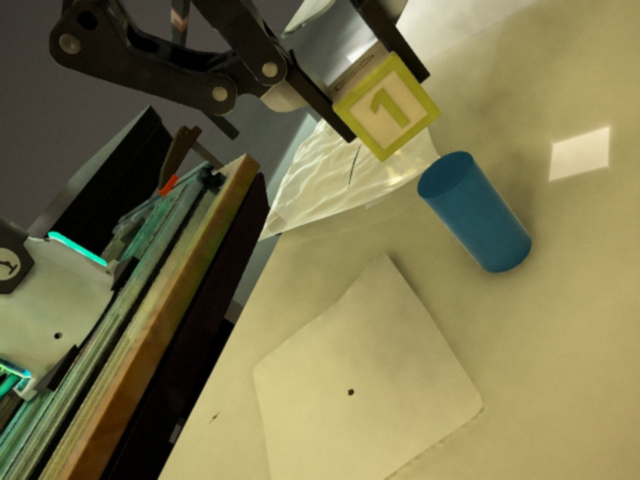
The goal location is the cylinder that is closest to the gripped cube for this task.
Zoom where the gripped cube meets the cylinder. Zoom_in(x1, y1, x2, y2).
zoom_in(340, 70, 570, 300)
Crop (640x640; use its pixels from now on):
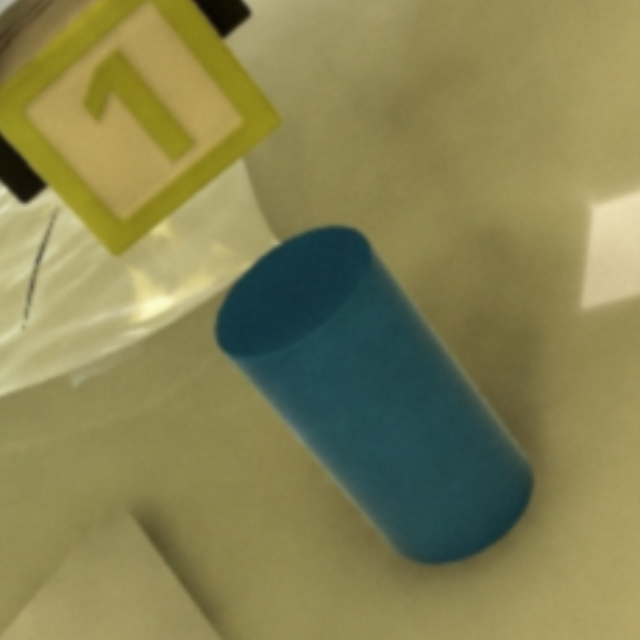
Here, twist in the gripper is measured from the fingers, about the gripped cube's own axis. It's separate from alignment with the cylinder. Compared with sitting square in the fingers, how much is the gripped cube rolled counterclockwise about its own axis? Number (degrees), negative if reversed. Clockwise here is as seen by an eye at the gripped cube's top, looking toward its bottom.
1
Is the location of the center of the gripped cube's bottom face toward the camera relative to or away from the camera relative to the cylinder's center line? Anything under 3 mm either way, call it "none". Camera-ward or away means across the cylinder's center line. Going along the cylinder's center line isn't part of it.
Toward
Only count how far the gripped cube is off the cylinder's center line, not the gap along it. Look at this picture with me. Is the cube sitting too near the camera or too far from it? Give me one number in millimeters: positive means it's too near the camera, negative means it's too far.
+6 mm
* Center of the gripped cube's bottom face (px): [175, 158]
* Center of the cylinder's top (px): [288, 289]
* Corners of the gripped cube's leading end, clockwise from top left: [82, 188], [228, 63], [287, 123], [117, 263]
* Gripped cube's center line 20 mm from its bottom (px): [92, 58]
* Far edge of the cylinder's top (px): [260, 255]
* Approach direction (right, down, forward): [0.65, 0.60, 0.46]
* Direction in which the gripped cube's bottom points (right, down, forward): [0.67, 0.60, 0.44]
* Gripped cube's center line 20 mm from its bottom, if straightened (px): [94, 58]
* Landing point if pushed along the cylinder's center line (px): [295, 307]
